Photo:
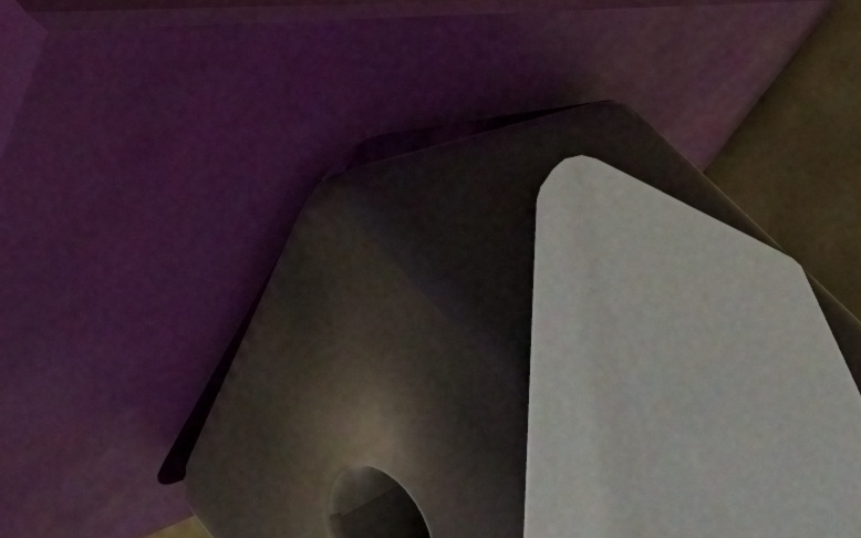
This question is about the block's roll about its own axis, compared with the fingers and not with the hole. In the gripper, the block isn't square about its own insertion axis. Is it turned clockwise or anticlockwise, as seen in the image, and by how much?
anticlockwise, 5°

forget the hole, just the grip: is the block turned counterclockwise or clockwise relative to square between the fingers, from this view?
counterclockwise

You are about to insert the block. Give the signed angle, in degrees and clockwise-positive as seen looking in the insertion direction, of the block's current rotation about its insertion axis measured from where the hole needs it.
-6°

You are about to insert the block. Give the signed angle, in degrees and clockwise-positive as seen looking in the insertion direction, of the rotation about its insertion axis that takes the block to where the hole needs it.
+6°

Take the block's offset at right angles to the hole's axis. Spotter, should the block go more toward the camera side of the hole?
No

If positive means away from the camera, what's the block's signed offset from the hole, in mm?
-4.4 mm
